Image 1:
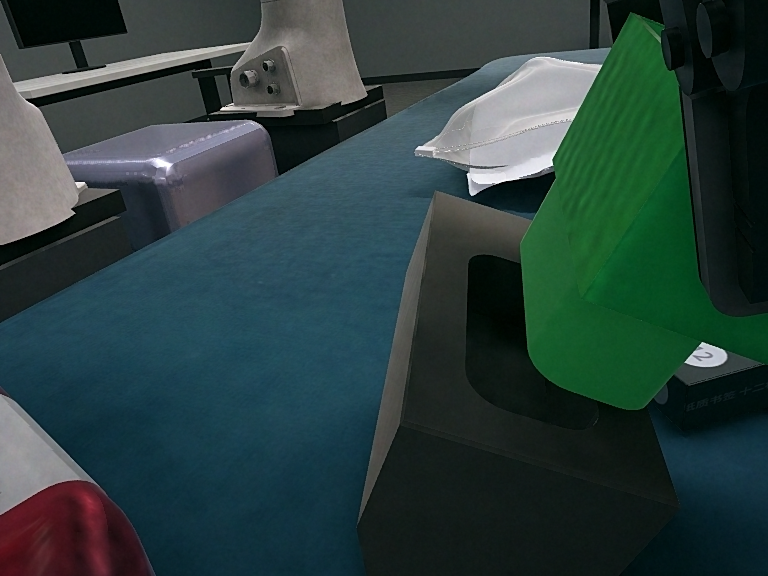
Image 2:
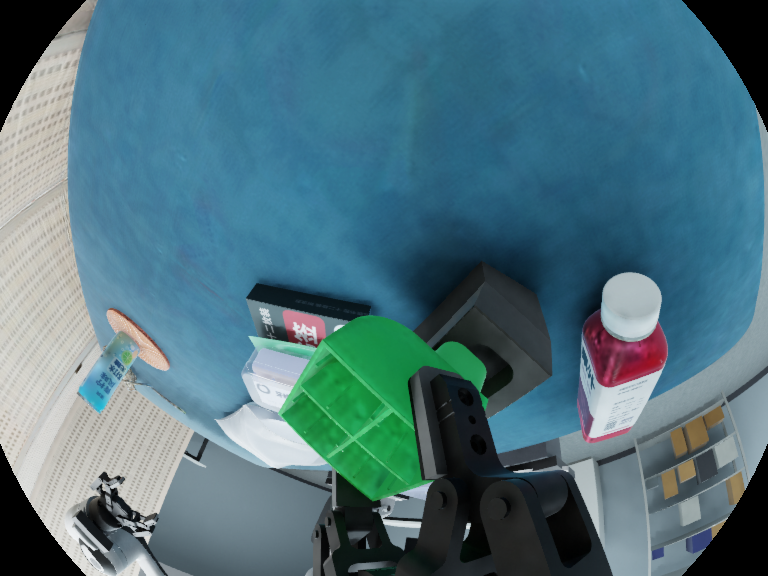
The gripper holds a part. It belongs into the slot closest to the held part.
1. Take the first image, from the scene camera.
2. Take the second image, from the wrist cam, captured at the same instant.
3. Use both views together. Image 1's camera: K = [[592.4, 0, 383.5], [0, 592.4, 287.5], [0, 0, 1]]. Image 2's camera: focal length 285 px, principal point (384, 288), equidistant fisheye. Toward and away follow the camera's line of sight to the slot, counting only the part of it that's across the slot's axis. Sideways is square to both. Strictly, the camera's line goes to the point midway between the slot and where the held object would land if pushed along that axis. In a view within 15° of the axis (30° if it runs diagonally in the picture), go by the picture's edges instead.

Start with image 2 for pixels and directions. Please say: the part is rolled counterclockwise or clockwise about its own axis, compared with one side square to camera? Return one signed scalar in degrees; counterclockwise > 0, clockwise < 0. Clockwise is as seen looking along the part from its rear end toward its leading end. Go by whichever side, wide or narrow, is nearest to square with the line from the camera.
-15.7

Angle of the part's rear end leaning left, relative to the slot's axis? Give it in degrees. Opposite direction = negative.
+1.6

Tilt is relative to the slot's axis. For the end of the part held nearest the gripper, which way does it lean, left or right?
left

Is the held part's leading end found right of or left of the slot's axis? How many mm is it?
12.8 mm left

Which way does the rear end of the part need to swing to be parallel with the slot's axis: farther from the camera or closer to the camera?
Farther
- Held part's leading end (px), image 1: (576, 311)
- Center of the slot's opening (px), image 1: (525, 327)
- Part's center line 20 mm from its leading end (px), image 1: (620, 245)
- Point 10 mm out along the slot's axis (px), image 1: (542, 294)
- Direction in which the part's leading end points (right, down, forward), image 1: [-0.30, 0.75, 0.59]
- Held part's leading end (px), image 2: (436, 385)
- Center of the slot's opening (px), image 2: (461, 387)
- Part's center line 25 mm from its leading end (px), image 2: (418, 414)
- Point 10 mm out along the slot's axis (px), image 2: (456, 399)
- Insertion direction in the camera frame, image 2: [0.46, -0.35, 0.82]
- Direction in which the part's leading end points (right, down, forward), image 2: [0.48, -0.29, 0.83]
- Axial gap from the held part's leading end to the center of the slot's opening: 4.7 mm
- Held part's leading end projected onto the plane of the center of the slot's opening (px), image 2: (439, 380)
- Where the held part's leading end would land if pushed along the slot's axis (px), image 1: (567, 326)
